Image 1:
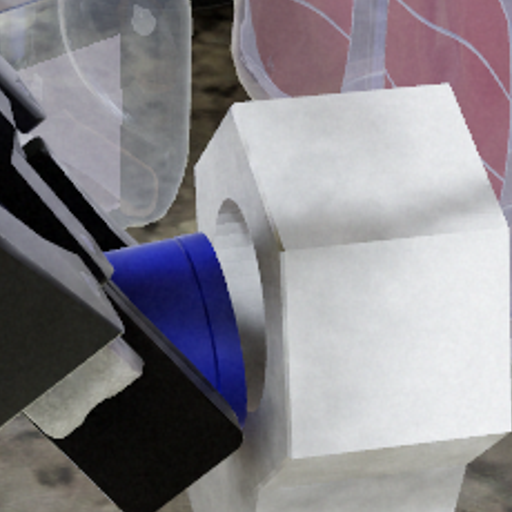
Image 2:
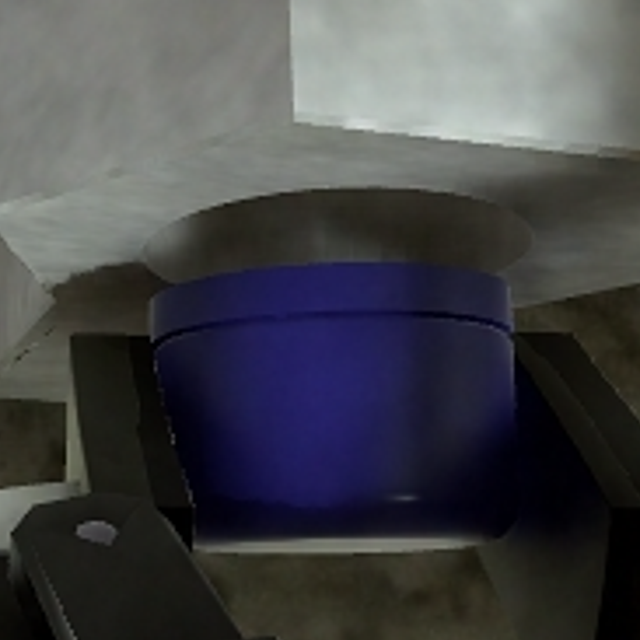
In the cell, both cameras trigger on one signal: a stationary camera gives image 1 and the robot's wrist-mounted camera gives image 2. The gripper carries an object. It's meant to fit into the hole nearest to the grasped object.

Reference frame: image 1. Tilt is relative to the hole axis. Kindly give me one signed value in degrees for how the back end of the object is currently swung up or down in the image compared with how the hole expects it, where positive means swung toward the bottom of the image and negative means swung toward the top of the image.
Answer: +5.0°

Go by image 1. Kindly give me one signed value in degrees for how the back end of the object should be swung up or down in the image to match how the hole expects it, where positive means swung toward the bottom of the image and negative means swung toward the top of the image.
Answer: -5.0°

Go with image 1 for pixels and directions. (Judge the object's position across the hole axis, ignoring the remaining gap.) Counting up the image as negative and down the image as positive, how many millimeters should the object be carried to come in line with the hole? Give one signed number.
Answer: -4 mm

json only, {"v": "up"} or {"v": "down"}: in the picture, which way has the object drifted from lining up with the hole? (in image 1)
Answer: {"v": "down"}

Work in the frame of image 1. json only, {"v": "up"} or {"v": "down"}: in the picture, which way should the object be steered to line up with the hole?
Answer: {"v": "up"}

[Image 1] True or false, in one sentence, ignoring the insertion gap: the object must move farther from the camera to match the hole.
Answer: False, it must not move farther from the camera.

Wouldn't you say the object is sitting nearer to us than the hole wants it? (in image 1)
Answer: No

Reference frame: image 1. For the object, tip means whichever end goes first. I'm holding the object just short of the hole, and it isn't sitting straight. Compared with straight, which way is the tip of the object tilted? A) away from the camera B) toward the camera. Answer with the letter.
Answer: B

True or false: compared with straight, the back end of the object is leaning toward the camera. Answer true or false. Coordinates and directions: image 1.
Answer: false
